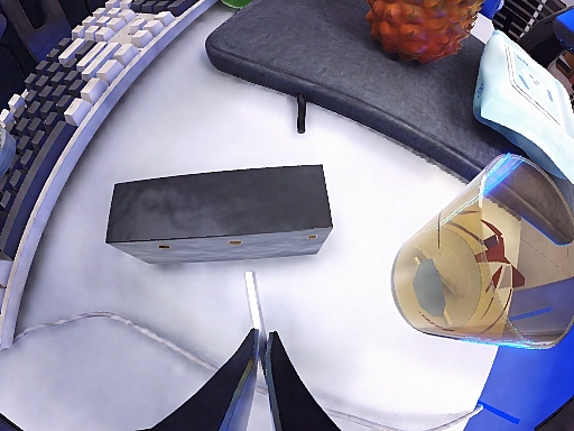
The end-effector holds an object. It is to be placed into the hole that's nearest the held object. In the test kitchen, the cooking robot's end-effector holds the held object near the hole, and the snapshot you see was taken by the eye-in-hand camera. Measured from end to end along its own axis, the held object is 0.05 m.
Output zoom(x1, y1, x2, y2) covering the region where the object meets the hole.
zoom(190, 200, 320, 330)
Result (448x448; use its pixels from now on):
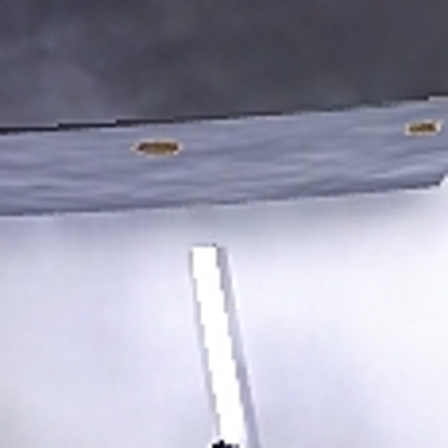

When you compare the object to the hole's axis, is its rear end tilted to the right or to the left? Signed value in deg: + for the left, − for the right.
-5

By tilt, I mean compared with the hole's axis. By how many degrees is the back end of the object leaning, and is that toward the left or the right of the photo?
5°, toward the right.

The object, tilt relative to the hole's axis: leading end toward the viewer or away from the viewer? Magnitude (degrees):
away, 3°
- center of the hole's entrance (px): (157, 148)
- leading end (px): (204, 250)
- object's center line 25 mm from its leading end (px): (238, 443)
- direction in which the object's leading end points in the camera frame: [-0.19, -0.90, 0.39]
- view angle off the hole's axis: 74°
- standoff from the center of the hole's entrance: 14.1 mm
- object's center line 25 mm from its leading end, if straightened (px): (218, 445)
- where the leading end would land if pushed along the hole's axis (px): (199, 144)
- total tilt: 6°
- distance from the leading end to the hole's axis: 5.6 mm
